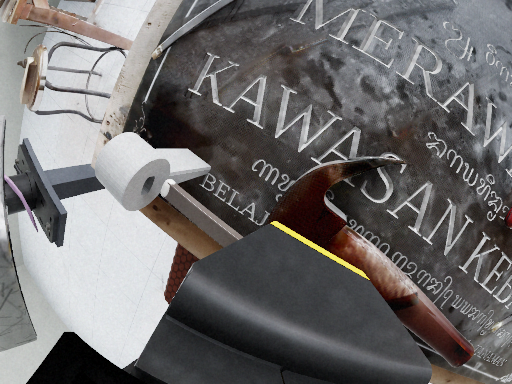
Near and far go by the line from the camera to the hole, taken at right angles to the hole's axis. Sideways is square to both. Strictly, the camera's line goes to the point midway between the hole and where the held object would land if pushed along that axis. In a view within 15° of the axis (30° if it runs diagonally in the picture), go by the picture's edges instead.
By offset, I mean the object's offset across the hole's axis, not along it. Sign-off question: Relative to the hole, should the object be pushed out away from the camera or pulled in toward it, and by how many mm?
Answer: Out away from the camera, 2.5 mm
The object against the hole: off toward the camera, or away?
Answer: toward the camera
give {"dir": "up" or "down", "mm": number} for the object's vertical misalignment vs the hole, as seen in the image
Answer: {"dir": "up", "mm": 5.5}
